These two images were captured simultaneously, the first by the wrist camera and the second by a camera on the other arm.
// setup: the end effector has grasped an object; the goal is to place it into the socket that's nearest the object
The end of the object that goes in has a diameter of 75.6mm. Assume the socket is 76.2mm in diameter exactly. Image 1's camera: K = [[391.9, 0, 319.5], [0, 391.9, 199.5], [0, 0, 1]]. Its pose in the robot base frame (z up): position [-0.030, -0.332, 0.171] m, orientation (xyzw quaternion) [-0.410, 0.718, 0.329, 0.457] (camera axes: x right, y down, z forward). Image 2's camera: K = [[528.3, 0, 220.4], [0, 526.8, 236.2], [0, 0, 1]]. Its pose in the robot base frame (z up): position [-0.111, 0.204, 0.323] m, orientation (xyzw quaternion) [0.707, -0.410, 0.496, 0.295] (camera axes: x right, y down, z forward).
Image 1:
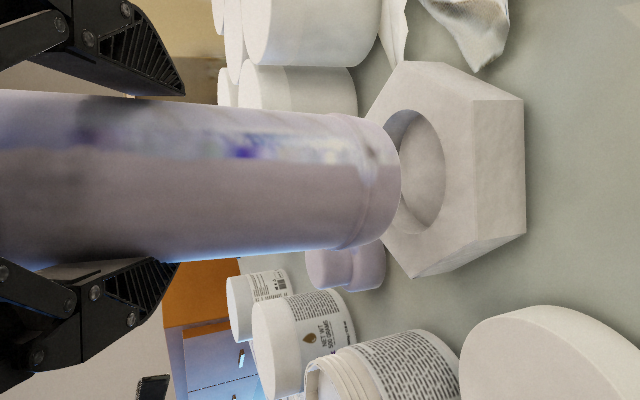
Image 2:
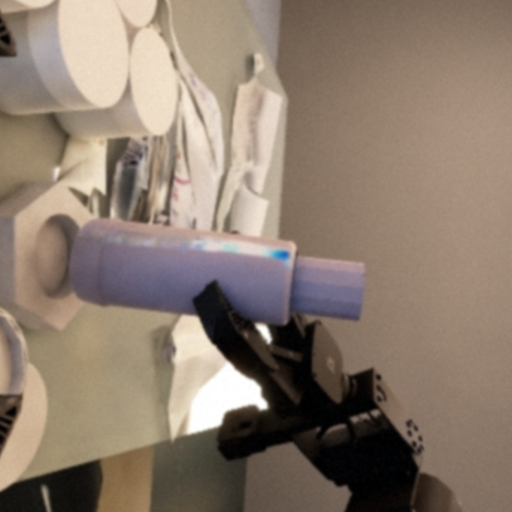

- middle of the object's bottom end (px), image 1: [363, 182]
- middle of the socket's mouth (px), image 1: [404, 172]
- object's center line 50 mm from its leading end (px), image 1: [287, 182]
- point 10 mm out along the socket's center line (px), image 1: [390, 173]
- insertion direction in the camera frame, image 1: [0.93, -0.10, 0.37]
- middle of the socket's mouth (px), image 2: [60, 256]
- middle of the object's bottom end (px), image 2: [86, 259]
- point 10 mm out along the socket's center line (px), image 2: [70, 256]
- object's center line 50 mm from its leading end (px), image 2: [141, 266]
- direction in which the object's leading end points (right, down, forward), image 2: [-0.98, -0.10, 0.19]
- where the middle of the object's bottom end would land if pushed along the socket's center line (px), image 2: [58, 258]
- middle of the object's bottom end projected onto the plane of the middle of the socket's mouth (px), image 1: [405, 178]
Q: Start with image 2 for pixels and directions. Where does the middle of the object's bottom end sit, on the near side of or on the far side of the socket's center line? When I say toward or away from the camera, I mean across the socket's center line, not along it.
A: near side
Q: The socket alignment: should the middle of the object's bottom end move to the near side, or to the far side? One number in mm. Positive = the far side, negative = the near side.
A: 3
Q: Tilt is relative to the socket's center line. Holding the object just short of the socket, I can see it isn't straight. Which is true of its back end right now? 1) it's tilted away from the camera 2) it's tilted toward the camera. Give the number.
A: 1
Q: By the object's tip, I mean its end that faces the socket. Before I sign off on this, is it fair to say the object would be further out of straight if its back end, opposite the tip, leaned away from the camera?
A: Yes
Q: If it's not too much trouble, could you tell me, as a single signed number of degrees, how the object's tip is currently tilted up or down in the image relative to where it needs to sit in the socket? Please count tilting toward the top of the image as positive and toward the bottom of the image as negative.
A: +4.8°
